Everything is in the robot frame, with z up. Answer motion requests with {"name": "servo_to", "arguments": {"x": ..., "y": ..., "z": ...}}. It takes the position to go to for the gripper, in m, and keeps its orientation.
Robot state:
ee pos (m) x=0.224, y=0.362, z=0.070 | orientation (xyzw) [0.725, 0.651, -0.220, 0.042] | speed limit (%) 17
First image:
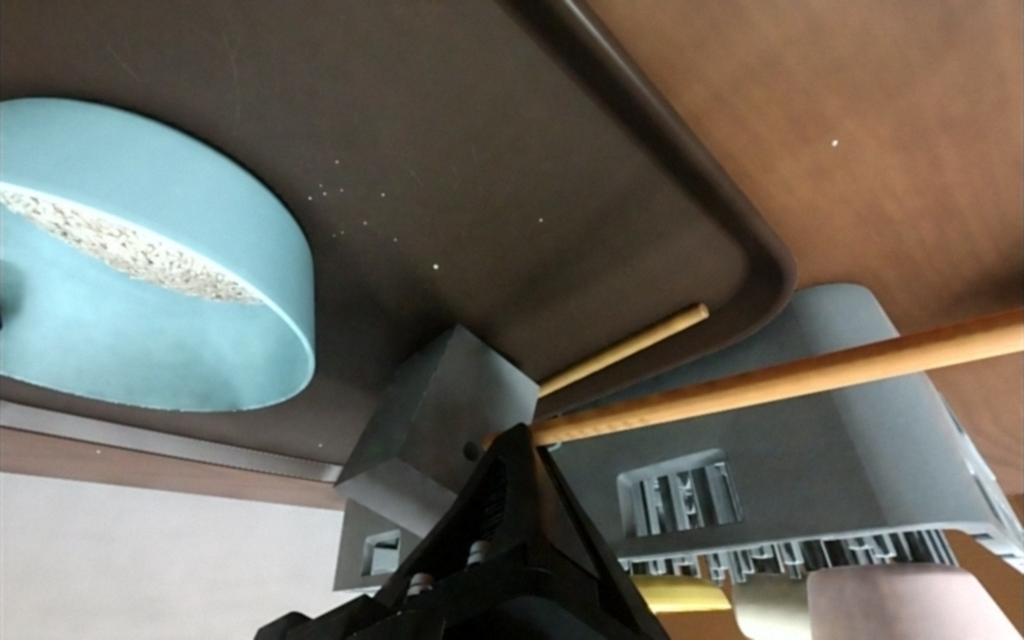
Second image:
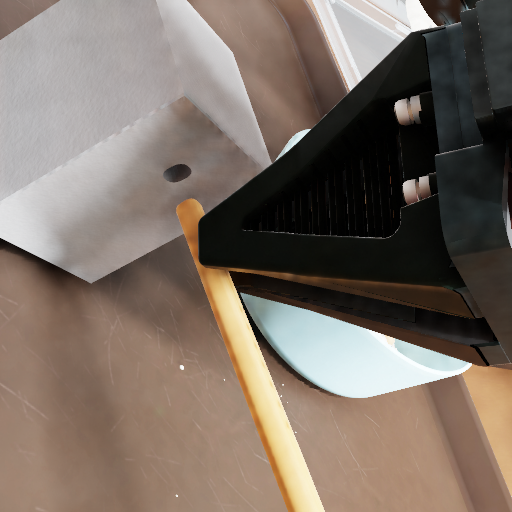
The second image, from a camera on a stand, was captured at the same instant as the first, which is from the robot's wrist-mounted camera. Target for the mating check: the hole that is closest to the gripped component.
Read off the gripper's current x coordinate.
0.224 m
